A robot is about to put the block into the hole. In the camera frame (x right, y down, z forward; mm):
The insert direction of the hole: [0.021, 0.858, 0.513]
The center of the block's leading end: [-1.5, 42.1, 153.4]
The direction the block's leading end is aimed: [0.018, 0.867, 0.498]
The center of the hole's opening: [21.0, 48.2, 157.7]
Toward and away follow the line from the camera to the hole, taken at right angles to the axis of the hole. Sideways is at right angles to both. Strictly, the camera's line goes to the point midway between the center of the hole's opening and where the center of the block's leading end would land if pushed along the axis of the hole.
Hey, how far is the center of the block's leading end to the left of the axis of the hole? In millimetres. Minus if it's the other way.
22.2
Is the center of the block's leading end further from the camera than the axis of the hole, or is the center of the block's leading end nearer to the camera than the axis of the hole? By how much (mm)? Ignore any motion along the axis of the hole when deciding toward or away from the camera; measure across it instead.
Nearer, 2.1 mm
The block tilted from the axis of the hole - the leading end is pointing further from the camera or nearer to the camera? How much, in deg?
Nearer, 1°
